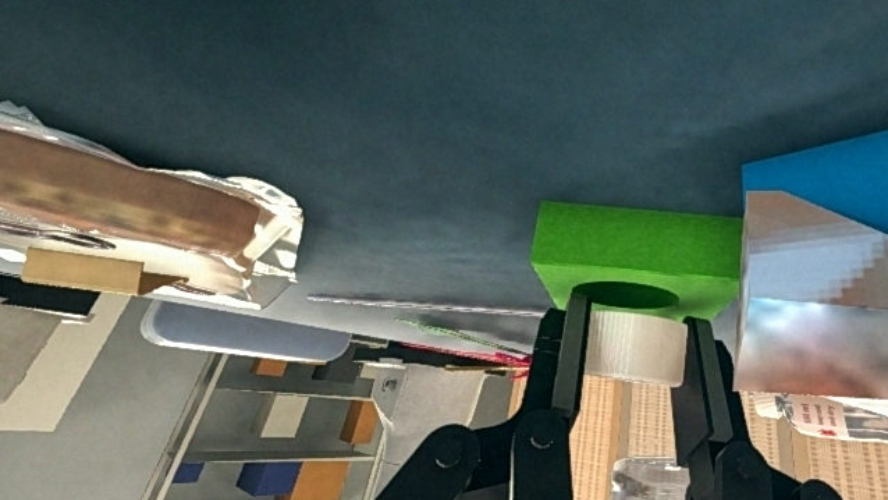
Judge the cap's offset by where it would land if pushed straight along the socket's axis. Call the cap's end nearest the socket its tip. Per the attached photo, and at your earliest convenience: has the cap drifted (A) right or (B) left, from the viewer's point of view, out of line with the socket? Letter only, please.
A
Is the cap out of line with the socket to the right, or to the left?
right
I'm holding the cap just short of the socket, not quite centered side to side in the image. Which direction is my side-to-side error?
Rightward.
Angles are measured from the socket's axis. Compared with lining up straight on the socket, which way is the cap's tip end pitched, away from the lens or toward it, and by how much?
Toward the lens, 4°
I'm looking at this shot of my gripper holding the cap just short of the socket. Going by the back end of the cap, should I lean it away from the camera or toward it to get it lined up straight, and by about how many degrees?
Toward the camera, 4°
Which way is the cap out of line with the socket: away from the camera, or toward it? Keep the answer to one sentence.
It is out of line away from the camera.
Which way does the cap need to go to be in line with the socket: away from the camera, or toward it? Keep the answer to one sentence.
It needs to go toward the camera.
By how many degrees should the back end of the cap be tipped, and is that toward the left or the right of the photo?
2°, toward the right.
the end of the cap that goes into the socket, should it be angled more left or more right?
left
